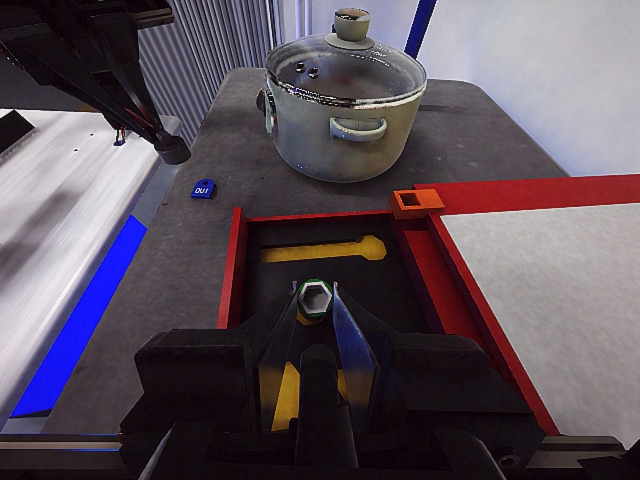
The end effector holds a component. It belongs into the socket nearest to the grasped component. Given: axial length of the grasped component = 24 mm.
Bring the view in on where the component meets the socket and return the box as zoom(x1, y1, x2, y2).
zoom(250, 270, 350, 370)
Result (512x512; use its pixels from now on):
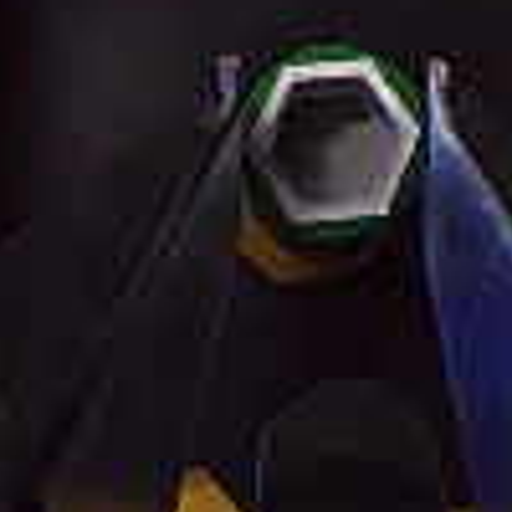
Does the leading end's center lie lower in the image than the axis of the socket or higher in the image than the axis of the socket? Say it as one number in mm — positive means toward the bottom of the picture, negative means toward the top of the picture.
0
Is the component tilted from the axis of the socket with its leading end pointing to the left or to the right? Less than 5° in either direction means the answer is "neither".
neither
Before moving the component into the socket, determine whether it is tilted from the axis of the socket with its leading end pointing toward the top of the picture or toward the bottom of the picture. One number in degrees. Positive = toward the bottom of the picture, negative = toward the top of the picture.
-4.7
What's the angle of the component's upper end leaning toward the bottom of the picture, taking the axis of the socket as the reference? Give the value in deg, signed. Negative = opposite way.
4.7
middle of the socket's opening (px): (306, 186)
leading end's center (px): (328, 175)
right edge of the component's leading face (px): (410, 176)
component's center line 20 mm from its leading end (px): (332, 145)
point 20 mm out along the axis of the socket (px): (307, 146)
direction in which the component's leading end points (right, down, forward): [-0.05, 0.46, 0.89]
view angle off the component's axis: 9.6°
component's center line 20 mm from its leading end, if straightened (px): (333, 131)
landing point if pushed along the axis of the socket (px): (327, 187)
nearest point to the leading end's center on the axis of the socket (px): (306, 174)
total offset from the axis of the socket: 3 mm
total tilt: 4.7°
